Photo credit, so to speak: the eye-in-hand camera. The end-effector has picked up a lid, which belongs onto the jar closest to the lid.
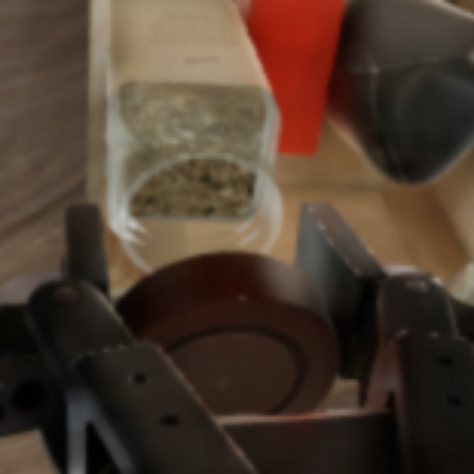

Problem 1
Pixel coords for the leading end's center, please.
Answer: (215, 336)
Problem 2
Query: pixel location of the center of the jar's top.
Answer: (200, 222)
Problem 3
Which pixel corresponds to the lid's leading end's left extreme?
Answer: (103, 356)
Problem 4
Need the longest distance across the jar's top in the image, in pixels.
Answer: 165 px
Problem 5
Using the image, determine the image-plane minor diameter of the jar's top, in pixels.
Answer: 134 px
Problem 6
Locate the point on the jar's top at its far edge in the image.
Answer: (210, 284)
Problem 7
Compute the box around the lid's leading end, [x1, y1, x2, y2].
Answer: [102, 250, 325, 407]
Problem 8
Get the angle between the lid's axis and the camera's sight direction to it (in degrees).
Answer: 47.7°
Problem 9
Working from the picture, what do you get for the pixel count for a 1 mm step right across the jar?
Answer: 4.3
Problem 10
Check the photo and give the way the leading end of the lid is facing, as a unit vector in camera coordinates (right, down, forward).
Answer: [0.02, -0.65, 0.76]
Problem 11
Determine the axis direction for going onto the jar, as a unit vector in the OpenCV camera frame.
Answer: [0.06, -0.62, 0.78]
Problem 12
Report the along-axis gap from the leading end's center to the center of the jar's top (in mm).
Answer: 37.4 mm
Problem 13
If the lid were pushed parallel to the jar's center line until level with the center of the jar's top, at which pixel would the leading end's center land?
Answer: (197, 221)
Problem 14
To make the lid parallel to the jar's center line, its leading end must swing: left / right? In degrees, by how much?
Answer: right, 2.0°
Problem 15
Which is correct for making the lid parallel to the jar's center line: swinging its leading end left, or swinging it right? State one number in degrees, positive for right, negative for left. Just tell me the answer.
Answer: +2.0
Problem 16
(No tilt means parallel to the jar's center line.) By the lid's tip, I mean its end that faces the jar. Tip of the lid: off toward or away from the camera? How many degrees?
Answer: Toward, 2.6°
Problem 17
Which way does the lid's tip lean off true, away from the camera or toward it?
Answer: Toward
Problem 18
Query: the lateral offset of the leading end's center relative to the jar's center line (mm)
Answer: 0.9 mm
